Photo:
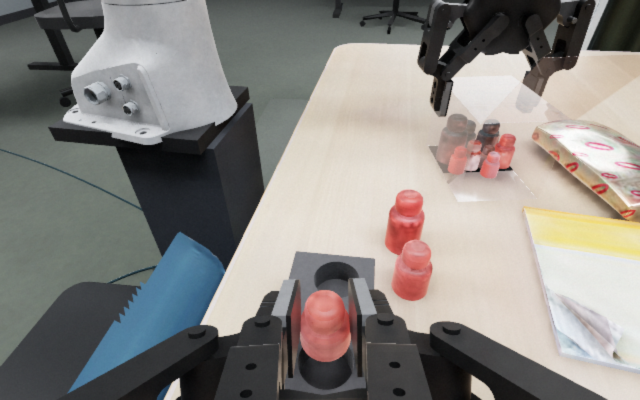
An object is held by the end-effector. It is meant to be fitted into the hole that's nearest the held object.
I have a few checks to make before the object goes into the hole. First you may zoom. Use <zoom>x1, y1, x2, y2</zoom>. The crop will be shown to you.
<zoom>220, 220, 400, 400</zoom>
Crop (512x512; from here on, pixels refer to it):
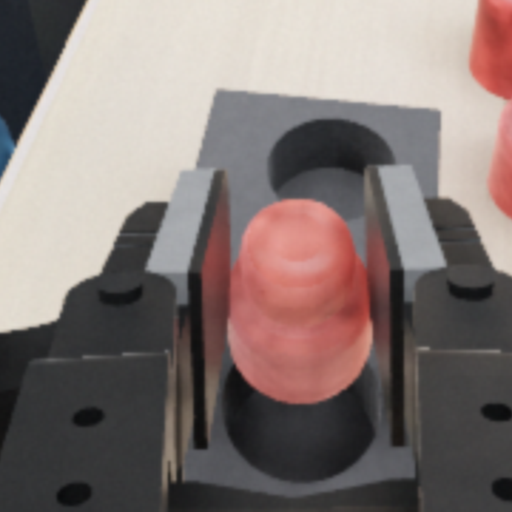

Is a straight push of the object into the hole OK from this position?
Not yet. Swing the object's top 5.2° away from the camera, pivoting on its bottom. Shift the object 3.0 mm away from the camera. Then guide it straight in.
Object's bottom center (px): x=300, y=332
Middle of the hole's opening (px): x=301, y=400
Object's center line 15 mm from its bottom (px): x=298, y=287
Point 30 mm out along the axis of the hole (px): x=300, y=306
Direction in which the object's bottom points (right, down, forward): [0.03, 0.72, 0.69]
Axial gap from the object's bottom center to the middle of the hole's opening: 27.4 mm
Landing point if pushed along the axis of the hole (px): x=300, y=416
